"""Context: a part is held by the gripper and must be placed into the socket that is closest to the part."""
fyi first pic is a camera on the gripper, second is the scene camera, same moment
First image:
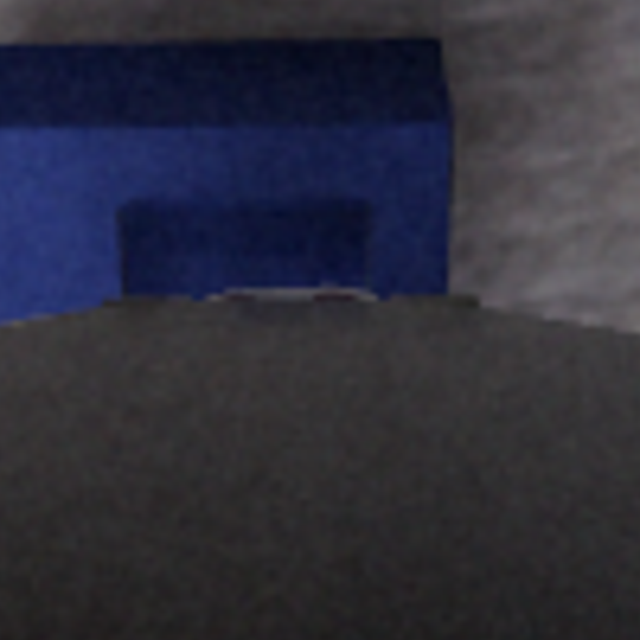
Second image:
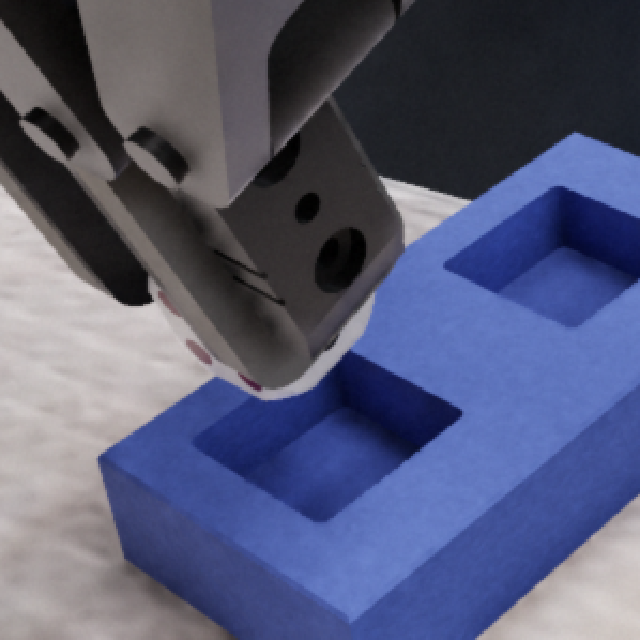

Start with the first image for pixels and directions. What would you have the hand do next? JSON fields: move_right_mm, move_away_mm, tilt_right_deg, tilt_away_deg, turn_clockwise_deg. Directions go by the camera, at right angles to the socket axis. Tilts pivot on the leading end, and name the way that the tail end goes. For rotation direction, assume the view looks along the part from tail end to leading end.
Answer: {"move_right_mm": -3.4, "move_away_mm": 0.2, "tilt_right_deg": 0, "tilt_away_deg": 14, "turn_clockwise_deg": 2}
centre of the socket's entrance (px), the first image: (246, 308)
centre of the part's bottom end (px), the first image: (288, 379)
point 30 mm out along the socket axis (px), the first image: (248, 526)
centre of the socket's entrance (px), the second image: (327, 427)
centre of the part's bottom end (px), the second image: (288, 336)
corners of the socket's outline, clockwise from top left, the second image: (186, 442), (332, 340), (467, 412), (321, 526)
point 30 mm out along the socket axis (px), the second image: (283, 200)
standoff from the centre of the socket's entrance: 11 mm
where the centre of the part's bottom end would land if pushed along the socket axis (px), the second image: (304, 416)
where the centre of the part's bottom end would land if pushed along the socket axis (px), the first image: (286, 305)
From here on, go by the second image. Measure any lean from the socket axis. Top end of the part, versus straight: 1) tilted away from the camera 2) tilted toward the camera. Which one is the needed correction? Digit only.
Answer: 1
